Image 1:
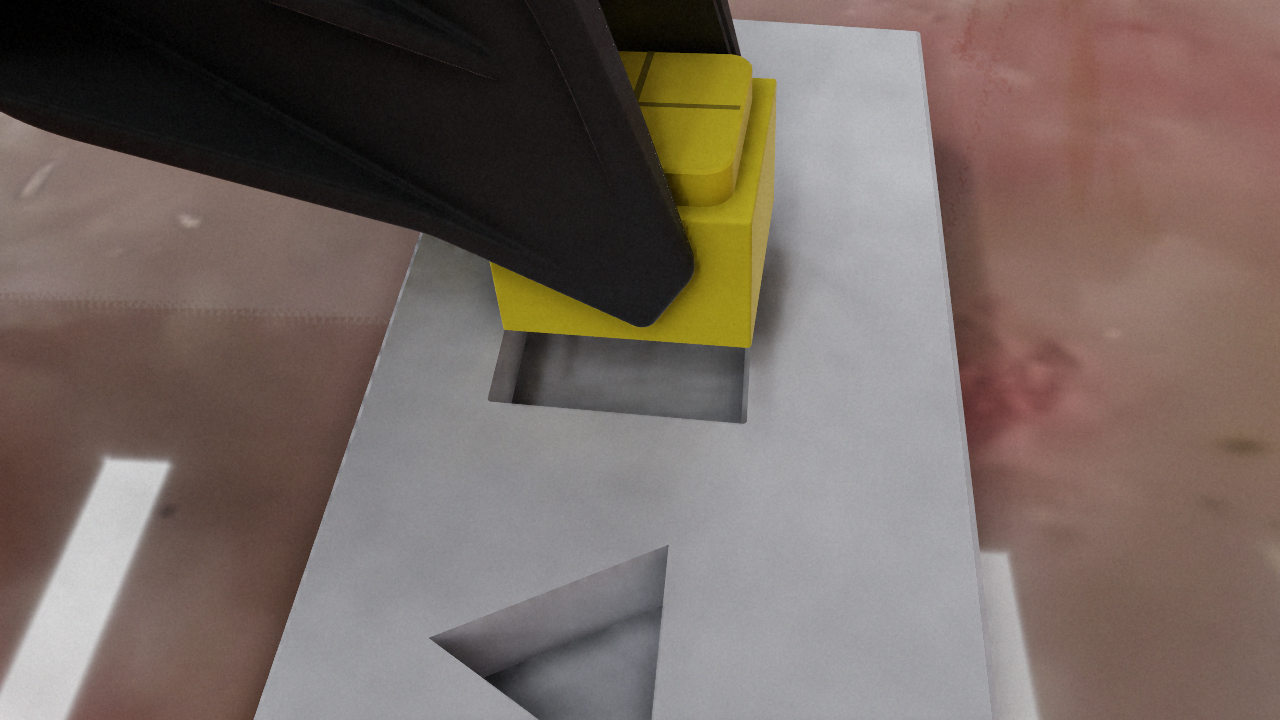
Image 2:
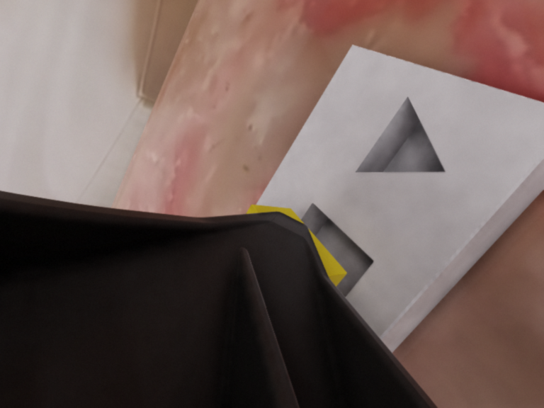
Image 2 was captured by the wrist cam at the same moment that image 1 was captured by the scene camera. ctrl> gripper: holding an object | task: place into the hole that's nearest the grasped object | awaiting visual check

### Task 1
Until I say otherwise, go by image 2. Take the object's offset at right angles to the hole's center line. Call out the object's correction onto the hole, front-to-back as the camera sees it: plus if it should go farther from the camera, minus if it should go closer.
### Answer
-4.2 mm

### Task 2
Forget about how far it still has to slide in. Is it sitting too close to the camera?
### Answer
No

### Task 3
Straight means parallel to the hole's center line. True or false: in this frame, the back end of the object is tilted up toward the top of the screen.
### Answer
False

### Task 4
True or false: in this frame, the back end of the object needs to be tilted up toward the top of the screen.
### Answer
True

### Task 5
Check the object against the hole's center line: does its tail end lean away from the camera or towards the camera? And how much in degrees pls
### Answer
towards, 1°

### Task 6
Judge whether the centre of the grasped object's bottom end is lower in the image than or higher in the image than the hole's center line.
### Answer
lower

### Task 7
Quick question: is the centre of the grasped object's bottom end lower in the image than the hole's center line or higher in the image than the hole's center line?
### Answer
lower

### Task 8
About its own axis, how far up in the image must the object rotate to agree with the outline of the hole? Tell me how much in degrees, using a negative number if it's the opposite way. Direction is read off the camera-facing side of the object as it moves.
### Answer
4

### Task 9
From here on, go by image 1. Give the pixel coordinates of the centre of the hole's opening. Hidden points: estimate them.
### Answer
(630, 317)

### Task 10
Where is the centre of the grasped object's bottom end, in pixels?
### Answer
(646, 260)

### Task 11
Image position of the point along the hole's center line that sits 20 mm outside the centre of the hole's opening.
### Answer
(630, 207)

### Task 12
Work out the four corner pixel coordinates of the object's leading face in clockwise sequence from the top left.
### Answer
(559, 186), (774, 197), (750, 349), (502, 330)

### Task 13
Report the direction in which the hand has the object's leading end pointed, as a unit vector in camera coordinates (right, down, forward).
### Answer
[0.07, 0.72, 0.69]

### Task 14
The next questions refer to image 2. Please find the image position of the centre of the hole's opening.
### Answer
(313, 264)

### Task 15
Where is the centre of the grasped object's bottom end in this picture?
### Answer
(292, 270)

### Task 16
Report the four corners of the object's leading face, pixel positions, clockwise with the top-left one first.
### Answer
(290, 207), (347, 273), (294, 336), (251, 268)

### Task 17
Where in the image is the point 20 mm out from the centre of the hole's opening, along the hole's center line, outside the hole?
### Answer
(275, 260)

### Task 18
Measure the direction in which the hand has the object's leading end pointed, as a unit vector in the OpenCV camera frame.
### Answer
[0.71, 0.08, 0.70]

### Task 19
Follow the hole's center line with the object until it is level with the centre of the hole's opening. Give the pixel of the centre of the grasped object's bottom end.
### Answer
(304, 271)

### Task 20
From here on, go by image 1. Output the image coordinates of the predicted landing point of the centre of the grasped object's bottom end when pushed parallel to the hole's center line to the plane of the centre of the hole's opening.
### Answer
(645, 293)

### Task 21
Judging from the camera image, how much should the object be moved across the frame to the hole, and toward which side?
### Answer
2.1 mm toward the left
